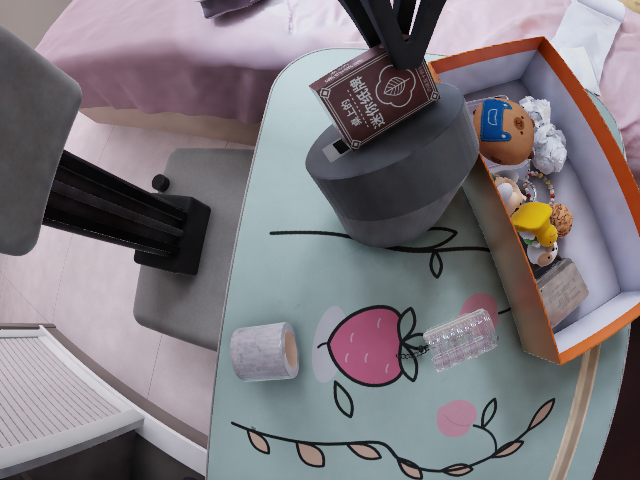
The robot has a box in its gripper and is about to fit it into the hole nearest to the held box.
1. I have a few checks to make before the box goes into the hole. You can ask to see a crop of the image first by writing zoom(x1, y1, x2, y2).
zoom(330, 30, 550, 250)
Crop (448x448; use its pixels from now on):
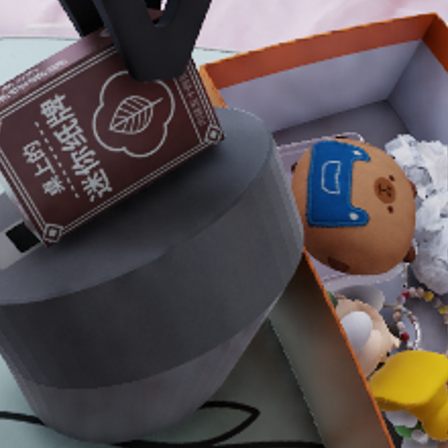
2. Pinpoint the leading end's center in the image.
(125, 181)
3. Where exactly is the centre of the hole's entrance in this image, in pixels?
(101, 188)
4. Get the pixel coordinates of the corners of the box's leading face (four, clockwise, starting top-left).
(26, 226), (192, 125), (226, 139), (47, 249)
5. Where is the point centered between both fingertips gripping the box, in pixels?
(139, 74)
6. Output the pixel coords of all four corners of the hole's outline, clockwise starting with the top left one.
(4, 233), (170, 133), (203, 145), (21, 254)
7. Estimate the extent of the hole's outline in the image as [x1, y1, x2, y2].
[4, 133, 203, 254]
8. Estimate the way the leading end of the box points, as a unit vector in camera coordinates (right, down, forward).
[0.50, 0.62, 0.61]
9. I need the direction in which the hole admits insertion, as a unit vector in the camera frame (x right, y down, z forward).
[0.51, 0.66, 0.55]
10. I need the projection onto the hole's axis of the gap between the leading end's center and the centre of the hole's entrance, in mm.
2.8 mm
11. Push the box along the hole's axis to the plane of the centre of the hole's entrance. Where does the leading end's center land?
(129, 189)
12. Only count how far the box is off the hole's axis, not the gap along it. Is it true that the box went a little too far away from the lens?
No
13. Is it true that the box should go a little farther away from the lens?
Yes
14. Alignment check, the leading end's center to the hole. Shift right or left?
Left
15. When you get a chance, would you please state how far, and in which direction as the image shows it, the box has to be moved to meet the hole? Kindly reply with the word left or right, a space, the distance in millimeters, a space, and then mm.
left 7.3 mm
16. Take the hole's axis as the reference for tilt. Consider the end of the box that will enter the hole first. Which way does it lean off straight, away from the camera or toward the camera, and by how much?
Away from the camera, 4°
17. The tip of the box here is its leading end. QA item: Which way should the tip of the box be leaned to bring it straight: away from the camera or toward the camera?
The tip should be leaned 4° toward the camera.
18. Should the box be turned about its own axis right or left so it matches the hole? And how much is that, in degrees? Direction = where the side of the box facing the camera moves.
Left, 1°
